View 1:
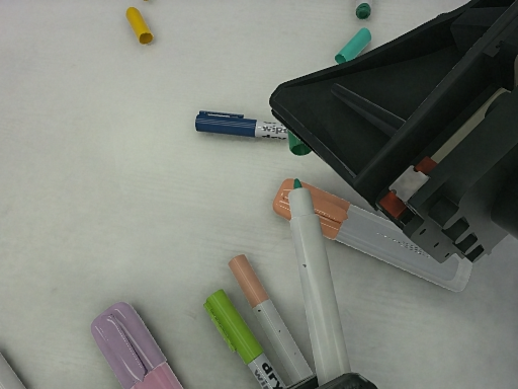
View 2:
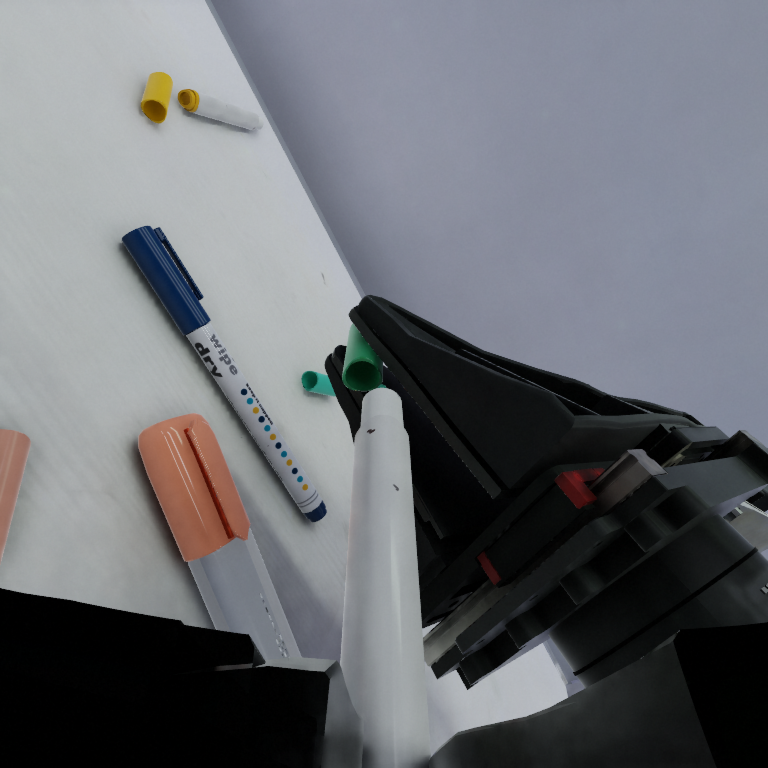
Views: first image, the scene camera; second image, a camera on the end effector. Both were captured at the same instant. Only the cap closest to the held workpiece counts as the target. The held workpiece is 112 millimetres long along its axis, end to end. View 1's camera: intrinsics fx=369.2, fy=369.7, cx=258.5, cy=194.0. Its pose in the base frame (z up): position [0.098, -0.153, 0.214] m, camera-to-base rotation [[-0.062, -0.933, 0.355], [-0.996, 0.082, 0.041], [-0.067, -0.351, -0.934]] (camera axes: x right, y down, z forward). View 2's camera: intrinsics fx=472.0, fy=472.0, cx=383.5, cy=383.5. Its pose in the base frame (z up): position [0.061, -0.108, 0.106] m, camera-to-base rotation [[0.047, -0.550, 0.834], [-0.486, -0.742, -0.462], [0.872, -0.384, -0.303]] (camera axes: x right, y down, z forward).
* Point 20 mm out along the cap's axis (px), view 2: [359, 416]
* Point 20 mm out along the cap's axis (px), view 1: [306, 188]
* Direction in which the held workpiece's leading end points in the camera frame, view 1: [-0.14, -0.92, 0.37]
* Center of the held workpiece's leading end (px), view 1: [296, 178]
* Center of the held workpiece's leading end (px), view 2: [381, 385]
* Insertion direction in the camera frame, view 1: [-0.06, -0.91, 0.40]
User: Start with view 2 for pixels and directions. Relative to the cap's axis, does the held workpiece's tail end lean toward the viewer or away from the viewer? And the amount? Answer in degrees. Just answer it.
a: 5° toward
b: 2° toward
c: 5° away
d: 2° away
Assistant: c
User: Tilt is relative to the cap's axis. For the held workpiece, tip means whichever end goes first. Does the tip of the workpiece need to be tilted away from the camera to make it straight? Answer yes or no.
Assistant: yes
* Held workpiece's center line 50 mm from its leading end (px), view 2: [382, 568]
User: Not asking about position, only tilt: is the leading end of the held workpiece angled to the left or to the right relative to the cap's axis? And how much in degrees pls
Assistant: Left, 1°
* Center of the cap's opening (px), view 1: [302, 149]
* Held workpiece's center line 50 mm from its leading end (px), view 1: [319, 299]
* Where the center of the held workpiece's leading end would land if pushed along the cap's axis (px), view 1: [291, 139]
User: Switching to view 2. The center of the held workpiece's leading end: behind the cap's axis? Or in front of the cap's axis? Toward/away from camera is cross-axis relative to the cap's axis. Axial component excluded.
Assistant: In front
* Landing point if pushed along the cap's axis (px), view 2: [382, 349]
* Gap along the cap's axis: 19 mm
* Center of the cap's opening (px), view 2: [362, 376]
